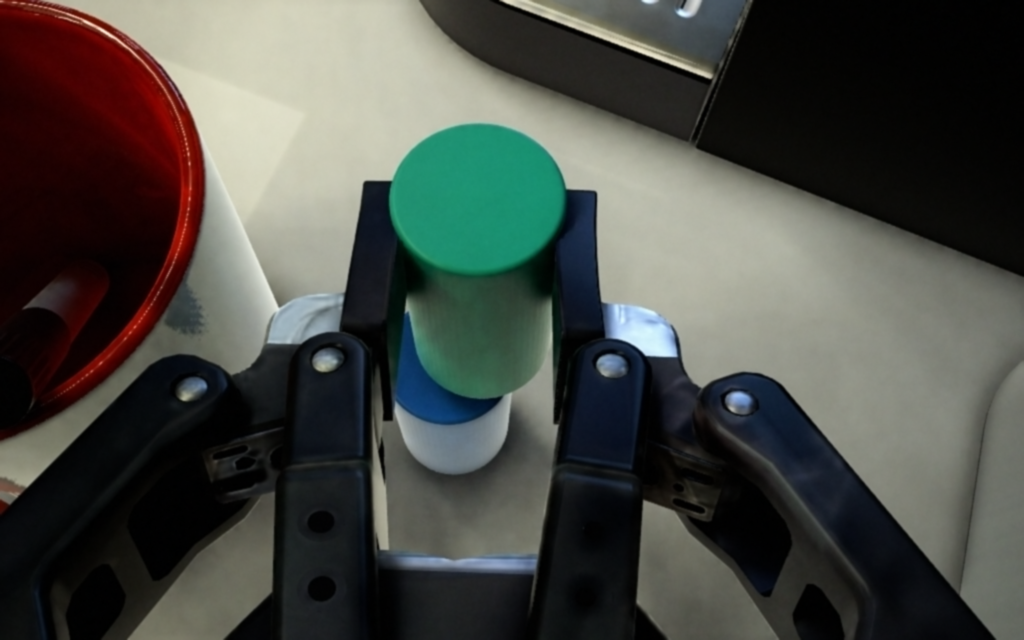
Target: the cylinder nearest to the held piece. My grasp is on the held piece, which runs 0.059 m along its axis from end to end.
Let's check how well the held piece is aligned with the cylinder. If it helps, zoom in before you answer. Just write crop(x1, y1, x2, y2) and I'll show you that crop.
crop(260, 110, 620, 470)
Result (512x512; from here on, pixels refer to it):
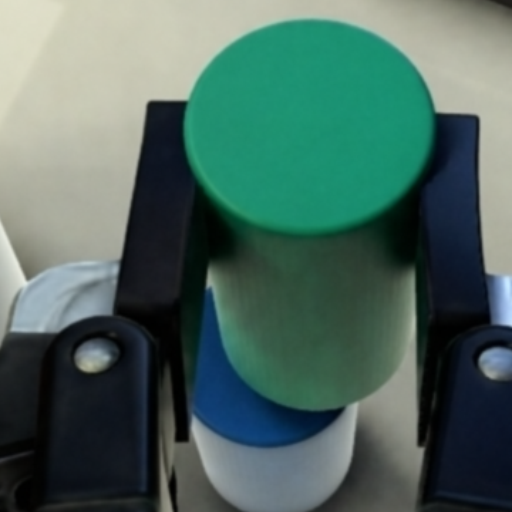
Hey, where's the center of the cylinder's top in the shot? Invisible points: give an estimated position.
(267, 353)
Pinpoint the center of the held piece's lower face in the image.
(316, 321)
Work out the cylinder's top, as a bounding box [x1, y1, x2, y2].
[173, 265, 362, 447]
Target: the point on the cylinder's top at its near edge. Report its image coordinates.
(273, 447)
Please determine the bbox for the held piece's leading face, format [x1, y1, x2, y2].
[220, 236, 413, 412]
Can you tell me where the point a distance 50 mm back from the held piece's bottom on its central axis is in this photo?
(311, 160)
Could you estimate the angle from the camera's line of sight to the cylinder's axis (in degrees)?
17°
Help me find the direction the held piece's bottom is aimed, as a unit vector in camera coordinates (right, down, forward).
[-0.01, 0.41, 0.91]
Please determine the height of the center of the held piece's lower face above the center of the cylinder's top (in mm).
5.9 mm
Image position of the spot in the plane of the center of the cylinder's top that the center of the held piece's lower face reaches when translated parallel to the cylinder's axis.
(317, 333)
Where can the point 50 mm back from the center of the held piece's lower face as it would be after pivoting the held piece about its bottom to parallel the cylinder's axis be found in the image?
(315, 191)
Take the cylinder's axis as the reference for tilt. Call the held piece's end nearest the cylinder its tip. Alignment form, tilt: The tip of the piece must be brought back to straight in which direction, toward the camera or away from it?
The tip must be brought back 5° away from the camera.
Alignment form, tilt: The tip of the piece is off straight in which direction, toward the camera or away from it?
The tip is off straight by 5° toward the camera.
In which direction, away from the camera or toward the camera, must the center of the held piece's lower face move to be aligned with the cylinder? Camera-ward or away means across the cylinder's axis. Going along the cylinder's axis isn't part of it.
Toward
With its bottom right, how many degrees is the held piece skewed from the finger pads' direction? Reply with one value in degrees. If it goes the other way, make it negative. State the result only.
1
